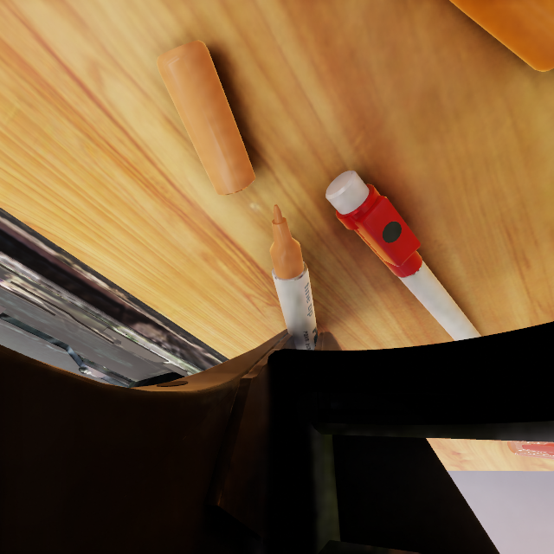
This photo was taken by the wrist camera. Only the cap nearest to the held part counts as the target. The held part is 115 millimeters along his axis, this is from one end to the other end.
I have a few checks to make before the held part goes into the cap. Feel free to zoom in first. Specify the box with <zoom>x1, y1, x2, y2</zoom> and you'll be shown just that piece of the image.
<zoom>210, 140, 380, 310</zoom>
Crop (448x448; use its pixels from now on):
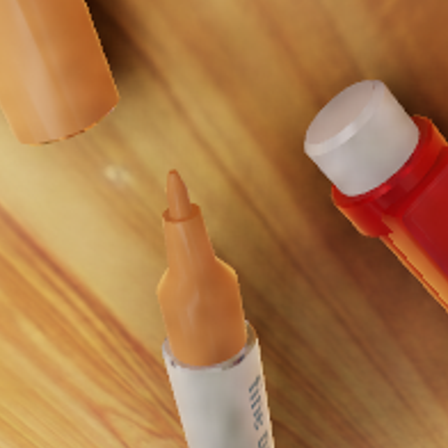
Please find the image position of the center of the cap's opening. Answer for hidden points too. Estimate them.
(67, 118)
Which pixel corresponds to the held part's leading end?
(172, 172)
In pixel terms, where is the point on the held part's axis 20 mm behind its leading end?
(203, 315)
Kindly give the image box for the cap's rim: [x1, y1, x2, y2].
[22, 95, 112, 143]
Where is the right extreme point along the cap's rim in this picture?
(112, 100)
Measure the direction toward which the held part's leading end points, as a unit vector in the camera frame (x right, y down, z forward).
[-0.19, -0.74, -0.65]
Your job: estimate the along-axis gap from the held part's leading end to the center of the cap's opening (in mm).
7
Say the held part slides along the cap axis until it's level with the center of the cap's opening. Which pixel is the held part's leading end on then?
(153, 114)
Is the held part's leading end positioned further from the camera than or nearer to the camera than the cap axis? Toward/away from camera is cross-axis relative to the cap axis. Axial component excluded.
nearer
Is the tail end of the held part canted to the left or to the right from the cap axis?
left
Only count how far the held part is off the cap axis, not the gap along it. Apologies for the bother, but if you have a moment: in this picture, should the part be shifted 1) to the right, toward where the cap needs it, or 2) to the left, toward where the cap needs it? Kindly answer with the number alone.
2
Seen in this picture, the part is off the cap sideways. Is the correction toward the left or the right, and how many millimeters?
Toward the left, 9 mm
